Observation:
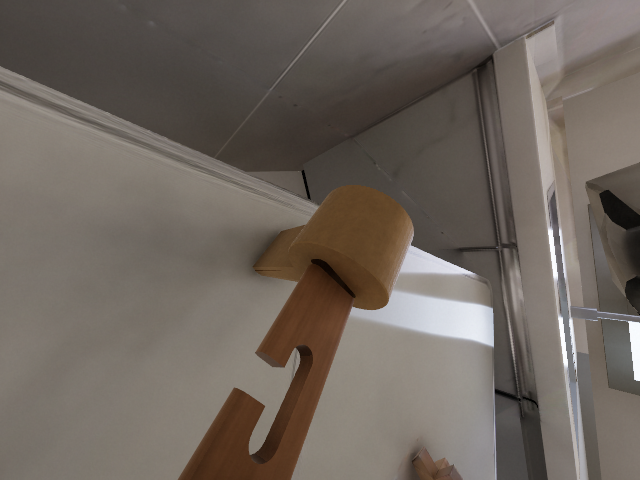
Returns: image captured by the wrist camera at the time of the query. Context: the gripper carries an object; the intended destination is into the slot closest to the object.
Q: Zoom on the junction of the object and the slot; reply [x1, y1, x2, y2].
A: [110, 110, 480, 480]
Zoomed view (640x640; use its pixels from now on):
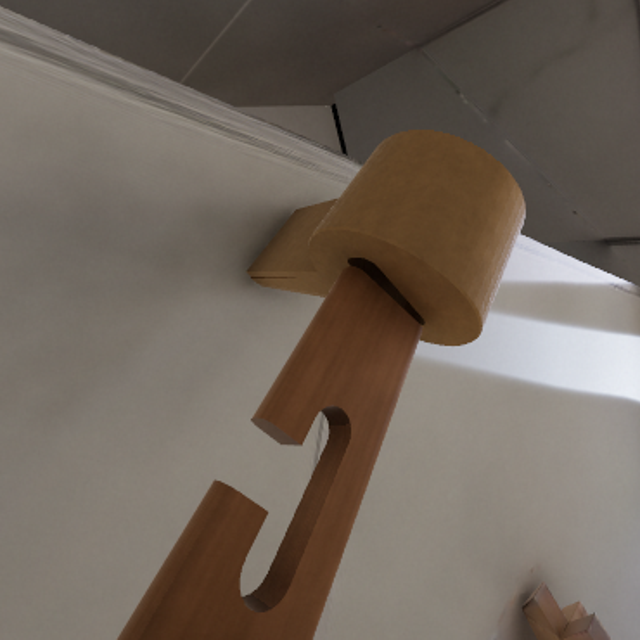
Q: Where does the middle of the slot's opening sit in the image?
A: x=387, y=293
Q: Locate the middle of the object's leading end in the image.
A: x=382, y=302
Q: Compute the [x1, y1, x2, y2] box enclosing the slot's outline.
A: [347, 257, 425, 324]
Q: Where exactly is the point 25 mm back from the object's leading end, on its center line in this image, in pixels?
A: x=342, y=386
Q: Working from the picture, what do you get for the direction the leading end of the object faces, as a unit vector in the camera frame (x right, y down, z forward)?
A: [0.39, -0.62, 0.68]
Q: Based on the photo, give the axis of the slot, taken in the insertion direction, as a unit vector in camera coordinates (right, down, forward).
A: [0.48, -0.73, 0.49]
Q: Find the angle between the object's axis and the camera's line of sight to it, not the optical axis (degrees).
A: 56
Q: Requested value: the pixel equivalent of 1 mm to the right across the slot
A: 3.7
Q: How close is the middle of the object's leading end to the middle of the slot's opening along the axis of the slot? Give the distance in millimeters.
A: 4 mm
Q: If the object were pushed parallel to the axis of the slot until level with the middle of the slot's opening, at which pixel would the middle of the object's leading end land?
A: x=388, y=290
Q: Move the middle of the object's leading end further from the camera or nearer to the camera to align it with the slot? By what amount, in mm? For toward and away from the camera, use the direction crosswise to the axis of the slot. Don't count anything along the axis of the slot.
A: 2 mm further
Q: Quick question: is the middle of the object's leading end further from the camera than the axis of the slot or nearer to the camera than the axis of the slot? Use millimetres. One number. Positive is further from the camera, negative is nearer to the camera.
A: -2
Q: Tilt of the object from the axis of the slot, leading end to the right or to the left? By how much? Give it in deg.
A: 3° left
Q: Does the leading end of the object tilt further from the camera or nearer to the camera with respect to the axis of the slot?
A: Further
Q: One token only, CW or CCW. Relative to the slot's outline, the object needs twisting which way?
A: CW
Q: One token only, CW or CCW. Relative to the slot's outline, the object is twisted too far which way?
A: CCW
